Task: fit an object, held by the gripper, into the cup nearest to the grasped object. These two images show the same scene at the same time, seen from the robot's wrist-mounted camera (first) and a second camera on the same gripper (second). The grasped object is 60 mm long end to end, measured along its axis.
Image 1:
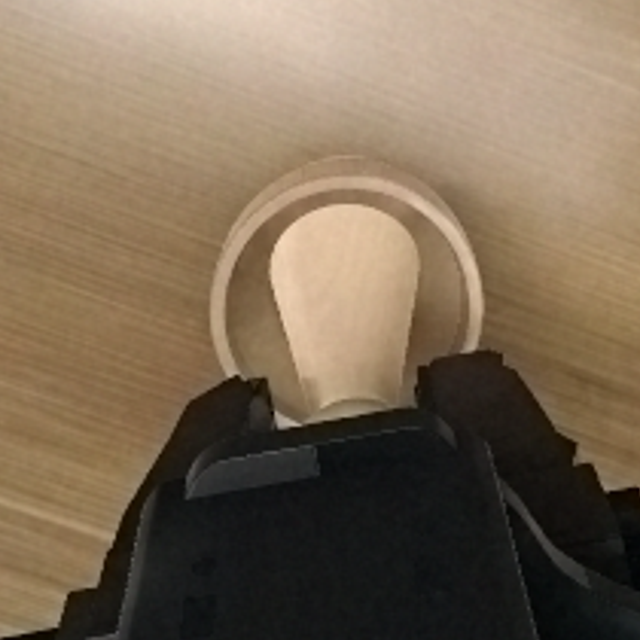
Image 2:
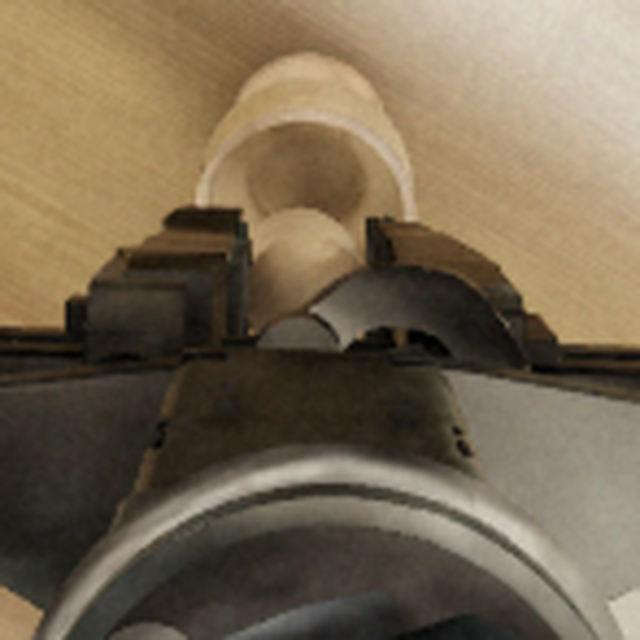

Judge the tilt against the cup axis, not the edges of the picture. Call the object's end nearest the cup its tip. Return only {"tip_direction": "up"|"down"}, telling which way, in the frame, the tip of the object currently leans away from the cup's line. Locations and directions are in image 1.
{"tip_direction": "up"}
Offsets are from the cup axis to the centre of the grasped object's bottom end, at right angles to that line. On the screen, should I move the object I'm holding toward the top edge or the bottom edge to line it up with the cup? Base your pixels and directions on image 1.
bottom
